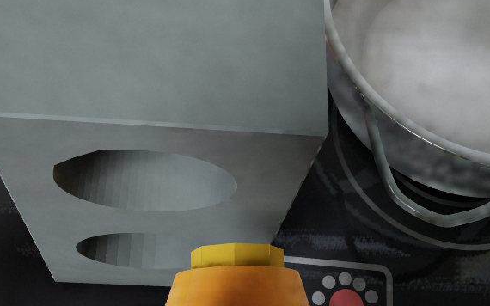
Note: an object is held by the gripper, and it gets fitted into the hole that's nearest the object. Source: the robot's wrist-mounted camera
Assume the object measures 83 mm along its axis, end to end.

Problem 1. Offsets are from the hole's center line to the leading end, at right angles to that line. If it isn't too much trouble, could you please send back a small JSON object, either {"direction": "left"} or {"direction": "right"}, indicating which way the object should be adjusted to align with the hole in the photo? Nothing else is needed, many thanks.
{"direction": "left"}

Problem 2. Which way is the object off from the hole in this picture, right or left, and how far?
Right, 20 mm

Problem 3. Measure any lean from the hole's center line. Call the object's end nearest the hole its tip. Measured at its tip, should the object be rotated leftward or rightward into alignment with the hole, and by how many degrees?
Rightward, 2°

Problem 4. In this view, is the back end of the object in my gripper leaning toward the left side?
No

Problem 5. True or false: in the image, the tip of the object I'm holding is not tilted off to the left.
False

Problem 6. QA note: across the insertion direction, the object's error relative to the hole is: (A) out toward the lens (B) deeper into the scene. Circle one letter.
B

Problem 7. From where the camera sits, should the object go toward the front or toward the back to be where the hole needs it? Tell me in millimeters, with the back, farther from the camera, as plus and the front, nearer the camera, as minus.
-1 mm

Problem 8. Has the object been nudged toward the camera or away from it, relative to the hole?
Away from it

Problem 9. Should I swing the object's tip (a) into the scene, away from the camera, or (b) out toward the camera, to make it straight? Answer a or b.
a
